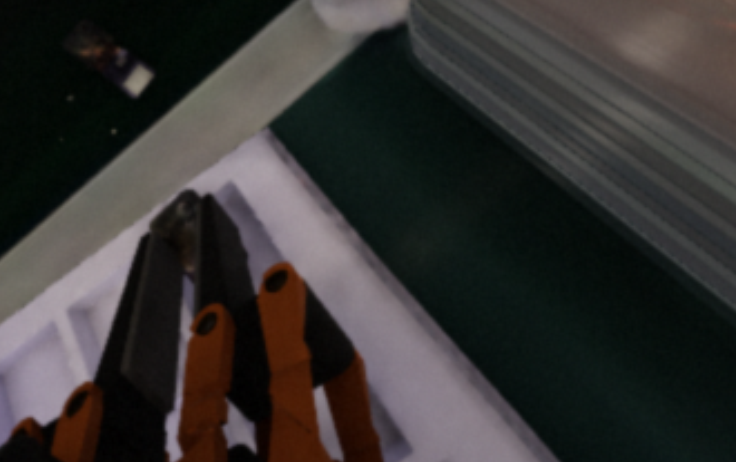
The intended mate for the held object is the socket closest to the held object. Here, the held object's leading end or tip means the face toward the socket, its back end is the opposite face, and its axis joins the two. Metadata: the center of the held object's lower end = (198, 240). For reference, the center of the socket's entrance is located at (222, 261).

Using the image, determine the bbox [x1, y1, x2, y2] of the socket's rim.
[153, 178, 303, 356]

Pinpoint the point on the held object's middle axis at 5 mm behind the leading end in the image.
(195, 244)

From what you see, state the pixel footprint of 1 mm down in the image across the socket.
2.4

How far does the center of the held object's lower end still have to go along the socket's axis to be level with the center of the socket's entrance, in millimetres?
Can't tell exactly from this far: probably 0 to 17 mm. A closer look would help.

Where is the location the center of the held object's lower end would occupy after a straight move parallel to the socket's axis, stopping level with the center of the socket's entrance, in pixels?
(210, 243)

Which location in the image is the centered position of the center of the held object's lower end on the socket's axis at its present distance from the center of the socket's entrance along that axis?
(211, 259)

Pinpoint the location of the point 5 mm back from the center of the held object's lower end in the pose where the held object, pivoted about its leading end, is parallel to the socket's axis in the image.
(193, 239)

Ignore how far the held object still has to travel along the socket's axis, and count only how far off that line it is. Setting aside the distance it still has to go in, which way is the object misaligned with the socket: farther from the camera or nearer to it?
Farther

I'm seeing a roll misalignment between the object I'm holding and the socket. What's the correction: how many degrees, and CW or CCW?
4.0° CW

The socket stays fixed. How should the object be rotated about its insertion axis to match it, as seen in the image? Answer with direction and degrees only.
clockwise 4.0 degrees

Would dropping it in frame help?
Yes

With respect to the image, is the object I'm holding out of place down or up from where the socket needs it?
up

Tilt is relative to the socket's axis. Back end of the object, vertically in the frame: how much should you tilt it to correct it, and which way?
17.4°, up

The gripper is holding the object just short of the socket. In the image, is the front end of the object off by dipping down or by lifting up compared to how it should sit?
up

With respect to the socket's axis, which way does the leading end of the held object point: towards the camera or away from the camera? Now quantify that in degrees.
away, 12.6°

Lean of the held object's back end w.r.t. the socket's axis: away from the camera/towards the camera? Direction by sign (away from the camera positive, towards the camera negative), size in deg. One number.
-12.6

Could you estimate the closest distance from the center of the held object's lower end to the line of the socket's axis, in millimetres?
9.7 mm
